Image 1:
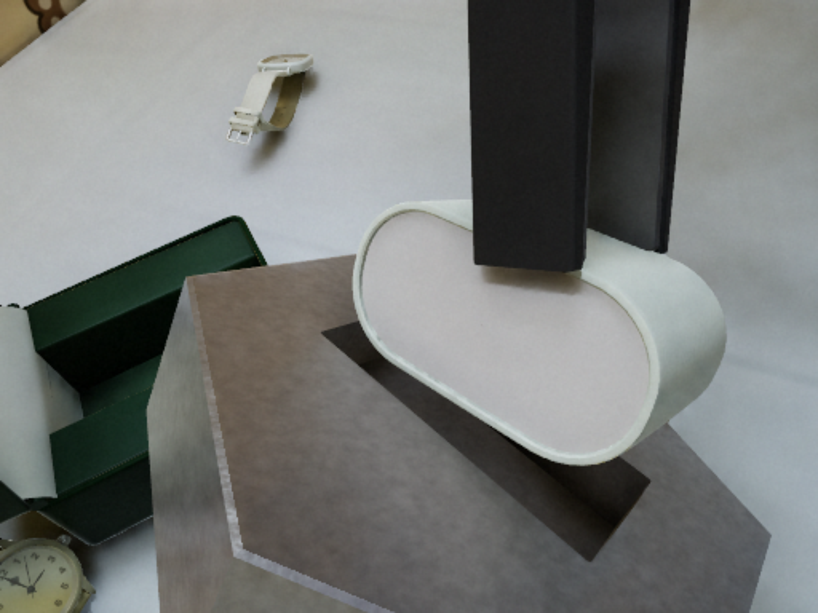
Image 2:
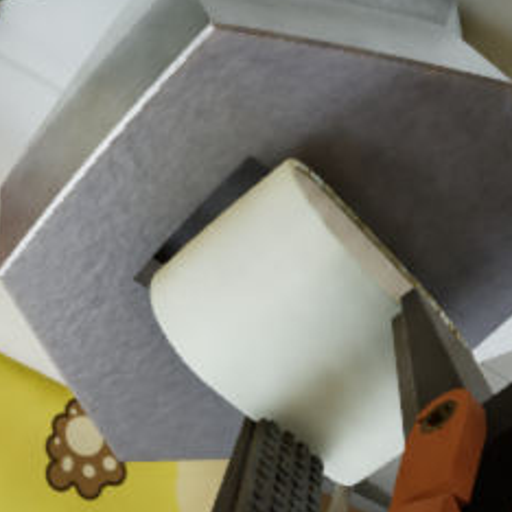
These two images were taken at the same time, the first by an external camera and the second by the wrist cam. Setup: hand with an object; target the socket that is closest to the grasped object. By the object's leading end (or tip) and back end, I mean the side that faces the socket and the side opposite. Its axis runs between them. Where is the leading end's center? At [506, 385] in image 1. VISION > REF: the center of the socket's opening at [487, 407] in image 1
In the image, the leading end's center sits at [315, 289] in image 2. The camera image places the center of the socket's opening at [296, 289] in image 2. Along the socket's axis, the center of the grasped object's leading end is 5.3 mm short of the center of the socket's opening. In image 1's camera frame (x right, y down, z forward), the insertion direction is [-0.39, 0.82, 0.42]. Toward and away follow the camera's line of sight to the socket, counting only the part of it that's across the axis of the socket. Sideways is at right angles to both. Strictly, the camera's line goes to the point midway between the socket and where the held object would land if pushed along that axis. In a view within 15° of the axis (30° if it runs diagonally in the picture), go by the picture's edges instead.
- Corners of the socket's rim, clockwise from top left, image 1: [318, 331], [419, 304], [652, 481], [591, 564]
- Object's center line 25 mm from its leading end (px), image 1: [538, 290]
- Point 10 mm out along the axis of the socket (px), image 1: [506, 375]
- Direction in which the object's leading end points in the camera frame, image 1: [-0.24, 0.91, 0.35]
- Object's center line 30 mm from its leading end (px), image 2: [335, 357]
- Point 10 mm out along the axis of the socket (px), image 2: [307, 312]
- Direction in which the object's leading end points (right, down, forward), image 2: [-0.20, -0.58, 0.79]
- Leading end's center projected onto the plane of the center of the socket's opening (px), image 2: [309, 277]
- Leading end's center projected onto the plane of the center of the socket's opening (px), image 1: [496, 402]
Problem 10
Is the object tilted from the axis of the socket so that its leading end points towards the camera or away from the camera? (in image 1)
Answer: Towards
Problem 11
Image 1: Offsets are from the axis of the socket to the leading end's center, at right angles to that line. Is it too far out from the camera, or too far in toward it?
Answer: Too far out from the camera, 4.6 mm.
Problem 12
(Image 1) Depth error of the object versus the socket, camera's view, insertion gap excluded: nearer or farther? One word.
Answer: farther
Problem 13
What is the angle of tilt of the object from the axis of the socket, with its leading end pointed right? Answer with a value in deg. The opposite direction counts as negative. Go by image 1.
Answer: 11
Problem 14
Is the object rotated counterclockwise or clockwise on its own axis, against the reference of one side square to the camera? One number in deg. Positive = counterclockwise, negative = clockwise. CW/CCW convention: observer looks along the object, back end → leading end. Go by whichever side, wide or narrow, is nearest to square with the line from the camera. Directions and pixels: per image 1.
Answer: -25
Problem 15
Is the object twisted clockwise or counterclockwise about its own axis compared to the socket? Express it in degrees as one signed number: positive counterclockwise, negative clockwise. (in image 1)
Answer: -5
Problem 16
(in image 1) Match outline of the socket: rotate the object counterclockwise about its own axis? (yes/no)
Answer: Yes
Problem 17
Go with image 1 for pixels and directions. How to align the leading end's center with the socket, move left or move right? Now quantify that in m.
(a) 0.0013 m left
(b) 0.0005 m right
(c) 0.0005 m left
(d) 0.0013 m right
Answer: a
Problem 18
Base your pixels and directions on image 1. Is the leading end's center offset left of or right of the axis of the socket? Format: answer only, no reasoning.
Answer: Right
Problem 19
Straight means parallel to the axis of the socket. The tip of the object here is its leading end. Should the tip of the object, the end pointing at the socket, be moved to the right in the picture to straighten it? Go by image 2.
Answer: No
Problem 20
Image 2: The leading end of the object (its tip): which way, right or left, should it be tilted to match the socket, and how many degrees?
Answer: Left, 5°
